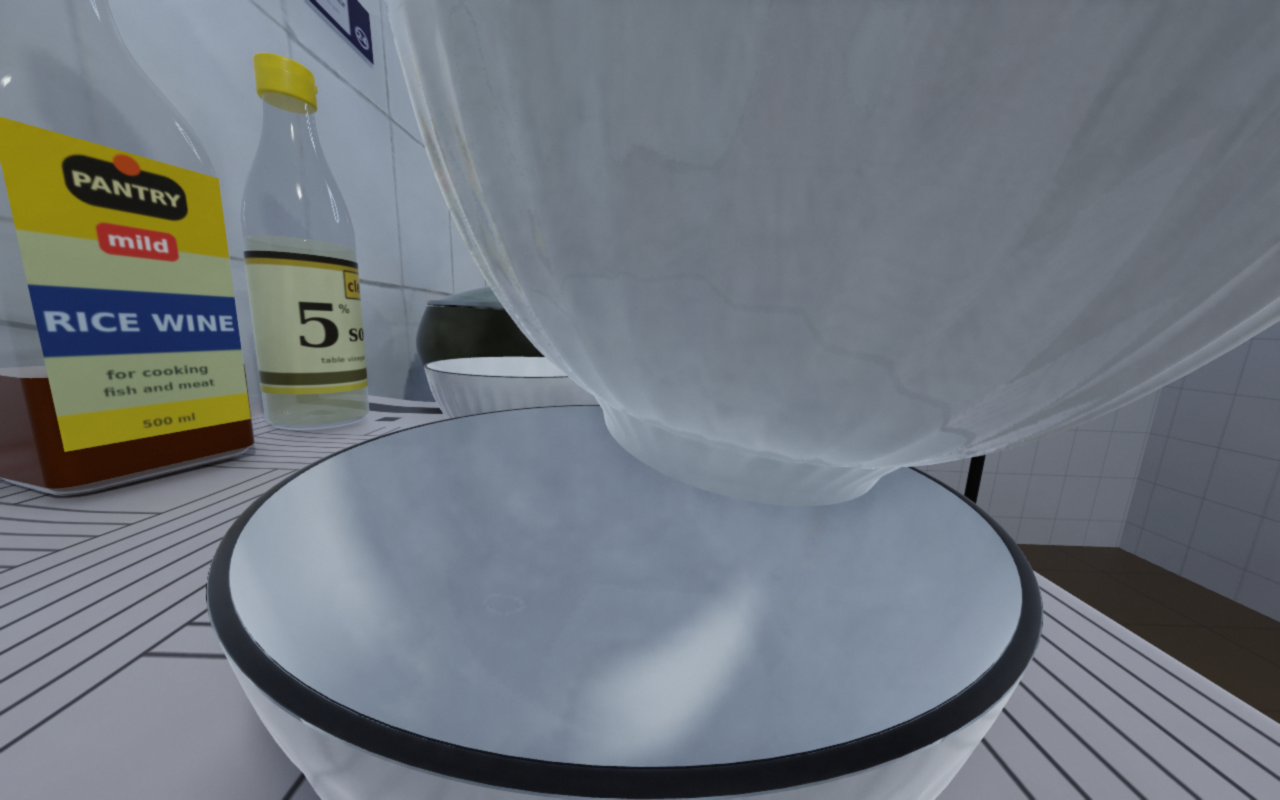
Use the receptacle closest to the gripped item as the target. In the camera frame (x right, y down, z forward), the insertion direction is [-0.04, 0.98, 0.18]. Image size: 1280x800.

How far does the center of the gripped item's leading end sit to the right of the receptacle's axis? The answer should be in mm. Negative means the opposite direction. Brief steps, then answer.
Leading end at (734, 426), receptacle at (633, 462)
Gap along the axis ≈ 6.6 mm
Pushed straight in, it lands at (731, 456)
Its miss has a component of 97.4 px right
Scale that way ≈ 4.95 px/mm
Offset = 97.4 / 4.95 = 19.7 mm
Answer: 19.7
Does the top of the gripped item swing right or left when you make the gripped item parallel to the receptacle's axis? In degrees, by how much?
left, 6°
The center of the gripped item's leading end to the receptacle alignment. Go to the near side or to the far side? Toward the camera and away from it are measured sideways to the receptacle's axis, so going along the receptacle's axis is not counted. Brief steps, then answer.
Leading end at (734, 426), receptacle at (633, 462)
Gap along the axis ≈ 6.6 mm
Pushed straight in, it lands at (731, 456)
Its miss has a component of 13.0 px to the far side
Scale that way ≈ 1.55 px/mm
Offset = 13.0 / 1.55 = 8.4 mm
Answer: near side
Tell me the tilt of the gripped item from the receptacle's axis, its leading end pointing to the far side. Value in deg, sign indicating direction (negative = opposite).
10
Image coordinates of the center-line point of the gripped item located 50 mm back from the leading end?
(797, 151)
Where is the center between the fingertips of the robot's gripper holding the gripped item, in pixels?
(1196, 219)
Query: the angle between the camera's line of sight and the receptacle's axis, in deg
71°
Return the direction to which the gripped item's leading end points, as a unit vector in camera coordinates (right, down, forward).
[-0.12, 0.92, 0.36]
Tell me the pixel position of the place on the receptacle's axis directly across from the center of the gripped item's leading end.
(635, 429)
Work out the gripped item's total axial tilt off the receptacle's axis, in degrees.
12°
